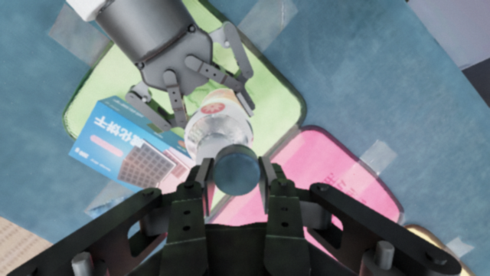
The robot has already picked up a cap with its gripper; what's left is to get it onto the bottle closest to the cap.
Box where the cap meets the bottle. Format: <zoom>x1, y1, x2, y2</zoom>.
<zoom>150, 80, 290, 220</zoom>
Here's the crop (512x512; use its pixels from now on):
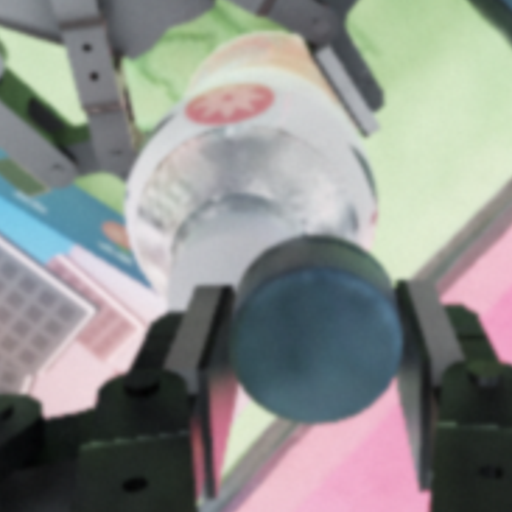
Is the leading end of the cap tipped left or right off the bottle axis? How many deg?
0.3 degrees right
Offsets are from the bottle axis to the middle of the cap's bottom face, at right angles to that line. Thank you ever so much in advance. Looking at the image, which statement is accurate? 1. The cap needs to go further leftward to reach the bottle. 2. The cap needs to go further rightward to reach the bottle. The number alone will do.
1
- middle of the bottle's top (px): (234, 298)
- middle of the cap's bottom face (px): (315, 310)
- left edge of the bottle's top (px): (165, 291)
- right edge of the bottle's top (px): (302, 304)
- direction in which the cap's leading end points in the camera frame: [-0.04, -0.29, 0.95]
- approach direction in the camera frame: [-0.04, -0.29, 0.95]
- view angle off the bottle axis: 23.4 degrees
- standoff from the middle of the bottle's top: 5 mm
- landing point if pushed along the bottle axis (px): (315, 300)
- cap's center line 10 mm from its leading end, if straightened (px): (316, 332)
